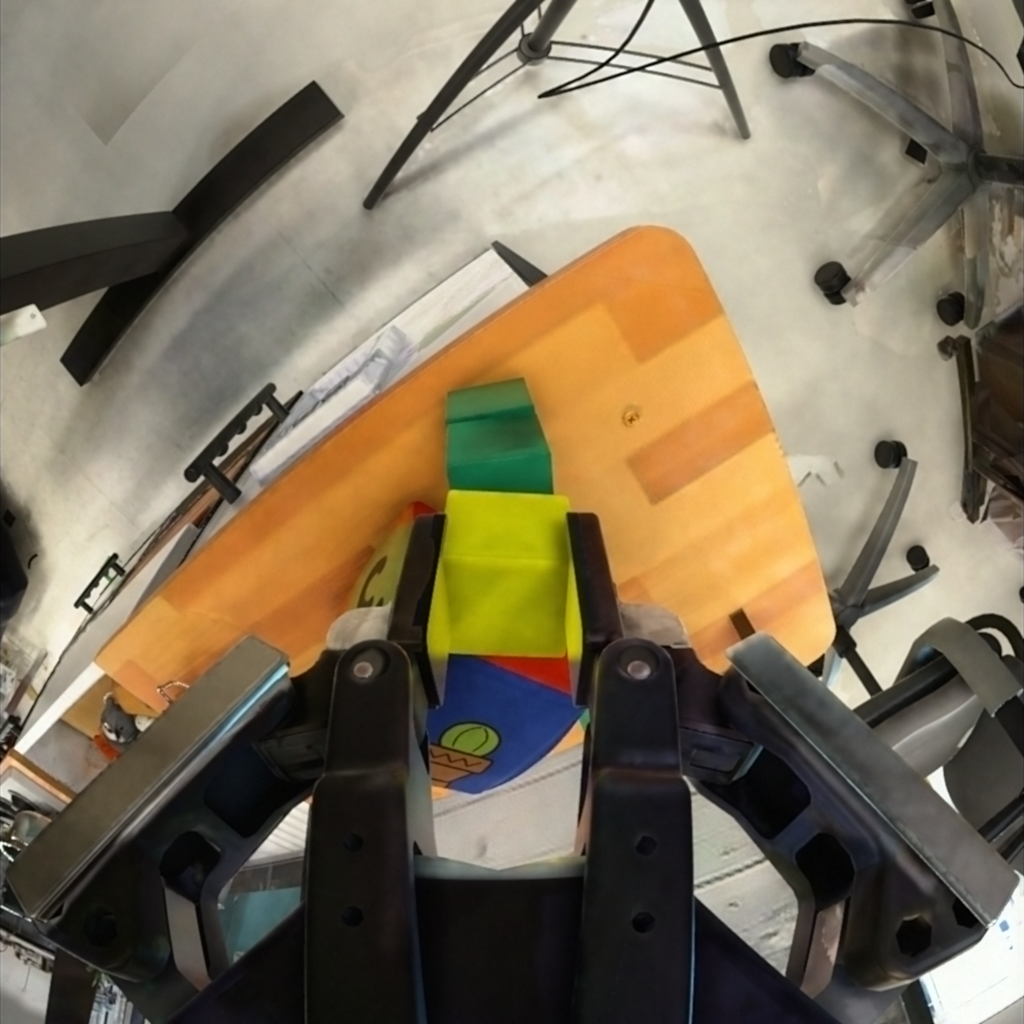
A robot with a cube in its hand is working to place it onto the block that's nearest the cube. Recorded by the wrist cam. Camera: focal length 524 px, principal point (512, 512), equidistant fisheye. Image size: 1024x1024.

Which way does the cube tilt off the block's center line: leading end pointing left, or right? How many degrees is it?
right, 5°
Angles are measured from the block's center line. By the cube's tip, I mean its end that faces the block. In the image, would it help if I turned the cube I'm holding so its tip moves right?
No
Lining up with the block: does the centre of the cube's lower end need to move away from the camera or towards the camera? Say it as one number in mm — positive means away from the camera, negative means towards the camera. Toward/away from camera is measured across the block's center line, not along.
0.5
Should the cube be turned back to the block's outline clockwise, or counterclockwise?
counterclockwise
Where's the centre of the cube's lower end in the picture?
(506, 540)
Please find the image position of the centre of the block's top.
(503, 504)
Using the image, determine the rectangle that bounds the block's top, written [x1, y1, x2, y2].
[444, 451, 557, 551]
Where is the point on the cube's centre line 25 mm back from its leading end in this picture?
(504, 607)
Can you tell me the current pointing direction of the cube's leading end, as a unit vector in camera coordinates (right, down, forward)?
[0.00, -0.55, 0.84]
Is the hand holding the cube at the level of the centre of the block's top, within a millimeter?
no
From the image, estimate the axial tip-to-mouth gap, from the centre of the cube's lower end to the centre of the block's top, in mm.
18.2 mm
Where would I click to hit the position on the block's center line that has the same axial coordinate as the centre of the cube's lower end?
(509, 541)
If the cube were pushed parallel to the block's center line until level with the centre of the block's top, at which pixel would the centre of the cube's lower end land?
(500, 503)
